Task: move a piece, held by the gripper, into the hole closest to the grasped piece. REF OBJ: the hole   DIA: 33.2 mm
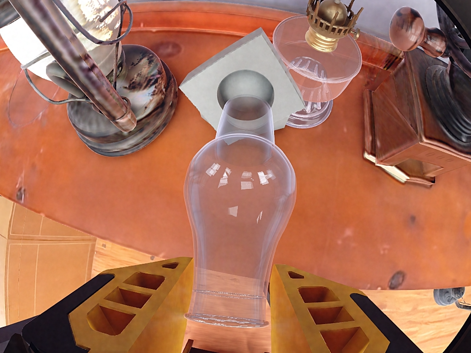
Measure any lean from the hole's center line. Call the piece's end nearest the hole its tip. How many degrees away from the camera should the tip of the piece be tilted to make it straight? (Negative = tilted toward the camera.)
14.2°

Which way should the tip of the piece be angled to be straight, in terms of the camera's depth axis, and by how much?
Away from the camera, 14.2°

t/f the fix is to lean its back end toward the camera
true

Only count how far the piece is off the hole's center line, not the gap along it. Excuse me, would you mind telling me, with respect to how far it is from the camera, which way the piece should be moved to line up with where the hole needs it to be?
Nearer the camera

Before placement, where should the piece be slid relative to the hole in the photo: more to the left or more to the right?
It should be slid more to the left.

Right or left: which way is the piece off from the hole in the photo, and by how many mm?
Right, 2 mm
